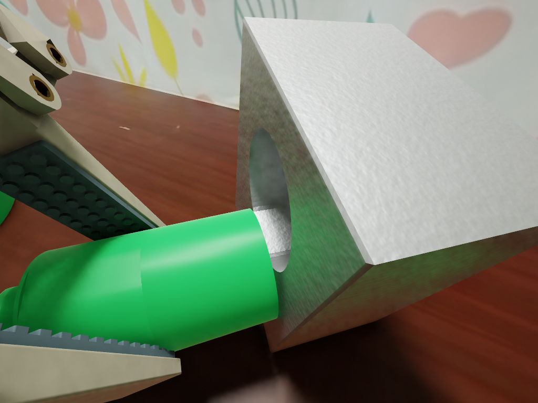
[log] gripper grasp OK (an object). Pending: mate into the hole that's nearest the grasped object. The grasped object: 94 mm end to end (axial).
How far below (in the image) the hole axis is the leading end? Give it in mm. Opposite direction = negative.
21.0
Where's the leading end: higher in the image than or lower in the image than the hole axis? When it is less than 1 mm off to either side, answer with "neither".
Lower
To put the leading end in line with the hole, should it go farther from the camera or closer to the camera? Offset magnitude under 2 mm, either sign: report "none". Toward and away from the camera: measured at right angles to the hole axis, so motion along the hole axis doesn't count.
Closer
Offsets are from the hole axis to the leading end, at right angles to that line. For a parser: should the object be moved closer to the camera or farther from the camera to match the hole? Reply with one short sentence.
It should be moved closer to the camera.
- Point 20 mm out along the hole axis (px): (204, 209)
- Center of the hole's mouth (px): (265, 200)
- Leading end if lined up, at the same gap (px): (260, 201)
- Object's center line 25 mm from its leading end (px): (194, 278)
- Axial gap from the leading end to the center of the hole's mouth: 1.8 mm
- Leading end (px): (260, 261)
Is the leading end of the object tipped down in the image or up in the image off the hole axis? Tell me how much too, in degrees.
3° up
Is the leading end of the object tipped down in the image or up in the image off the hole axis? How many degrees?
3° up
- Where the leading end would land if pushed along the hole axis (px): (264, 260)
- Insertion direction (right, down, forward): [0.96, -0.14, 0.26]
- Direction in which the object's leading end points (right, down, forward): [0.95, -0.20, 0.24]
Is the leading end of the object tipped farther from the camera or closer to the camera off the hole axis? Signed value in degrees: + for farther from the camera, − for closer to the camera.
-2
